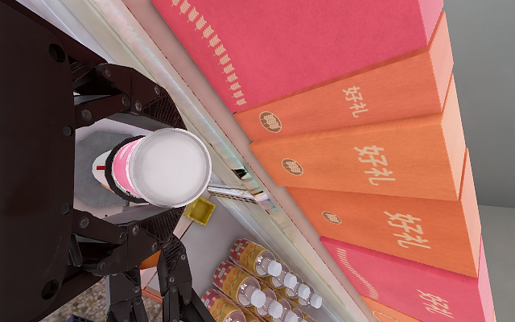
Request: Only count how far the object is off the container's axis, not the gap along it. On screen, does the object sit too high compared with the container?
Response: Yes
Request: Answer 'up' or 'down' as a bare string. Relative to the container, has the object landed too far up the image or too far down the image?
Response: up
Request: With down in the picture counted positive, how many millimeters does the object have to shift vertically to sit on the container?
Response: 2.6 mm
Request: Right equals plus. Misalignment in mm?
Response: -2.7 mm
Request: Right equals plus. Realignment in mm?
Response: 2.7 mm
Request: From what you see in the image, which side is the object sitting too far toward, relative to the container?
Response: The left
